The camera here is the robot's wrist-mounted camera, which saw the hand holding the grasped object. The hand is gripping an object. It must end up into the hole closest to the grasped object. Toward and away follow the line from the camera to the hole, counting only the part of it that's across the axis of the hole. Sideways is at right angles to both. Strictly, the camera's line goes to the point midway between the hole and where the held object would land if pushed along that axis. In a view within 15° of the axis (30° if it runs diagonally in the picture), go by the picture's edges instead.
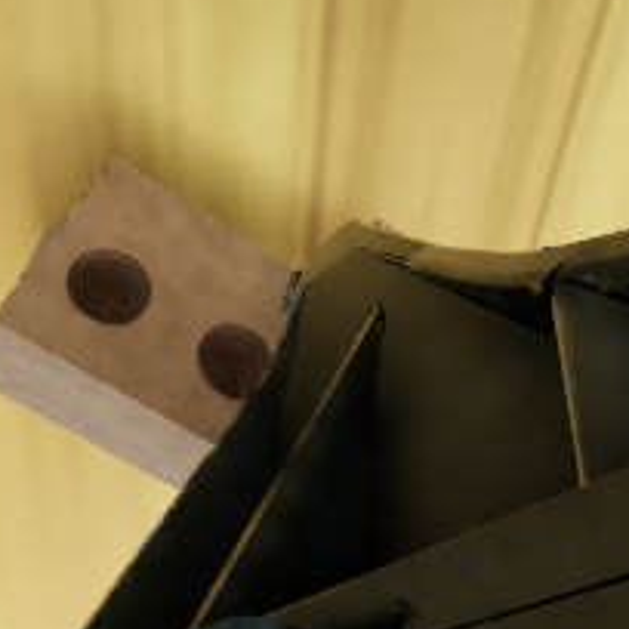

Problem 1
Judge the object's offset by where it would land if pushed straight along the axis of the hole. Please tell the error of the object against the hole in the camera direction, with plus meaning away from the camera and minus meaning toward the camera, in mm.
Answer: +5.1 mm
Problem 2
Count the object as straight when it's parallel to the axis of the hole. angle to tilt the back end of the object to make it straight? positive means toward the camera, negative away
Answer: +15.3°
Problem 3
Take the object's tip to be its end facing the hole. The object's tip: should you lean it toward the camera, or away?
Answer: away
